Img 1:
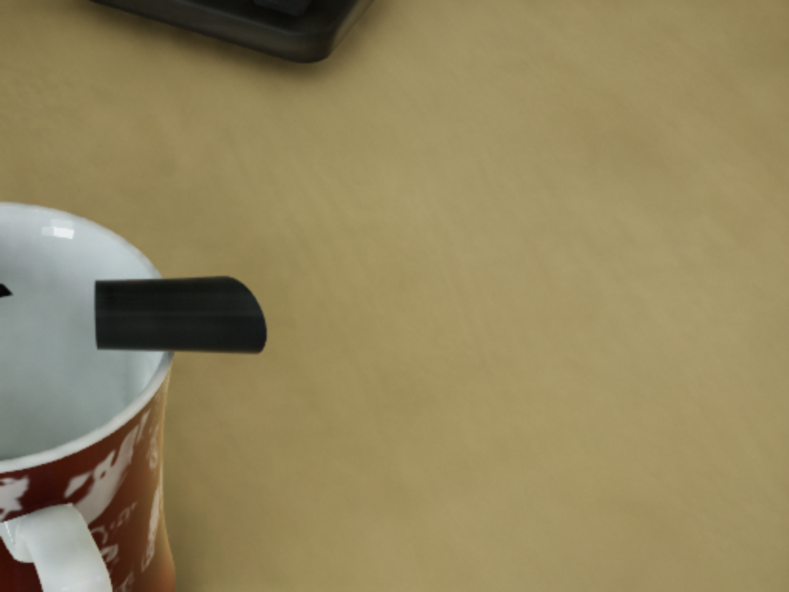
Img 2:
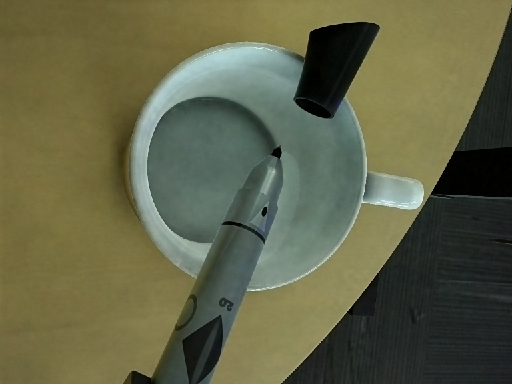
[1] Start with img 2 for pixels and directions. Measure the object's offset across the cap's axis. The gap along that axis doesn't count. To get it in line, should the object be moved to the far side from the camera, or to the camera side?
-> To the far side from the camera, 3.3 mm.
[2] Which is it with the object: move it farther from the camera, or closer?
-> Move it farther from the camera, 3.3 mm.
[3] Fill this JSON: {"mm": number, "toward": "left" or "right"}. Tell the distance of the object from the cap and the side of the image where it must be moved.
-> {"mm": 4.6, "toward": "right"}
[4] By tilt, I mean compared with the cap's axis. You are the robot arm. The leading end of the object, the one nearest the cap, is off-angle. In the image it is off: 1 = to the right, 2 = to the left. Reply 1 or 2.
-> 2
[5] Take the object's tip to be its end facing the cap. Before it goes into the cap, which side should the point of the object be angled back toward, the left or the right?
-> It should be angled back toward the right.
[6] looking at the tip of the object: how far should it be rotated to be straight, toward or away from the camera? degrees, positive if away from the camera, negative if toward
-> -22°
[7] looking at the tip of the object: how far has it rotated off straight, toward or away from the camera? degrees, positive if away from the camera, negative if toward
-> +22°
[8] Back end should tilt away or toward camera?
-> away
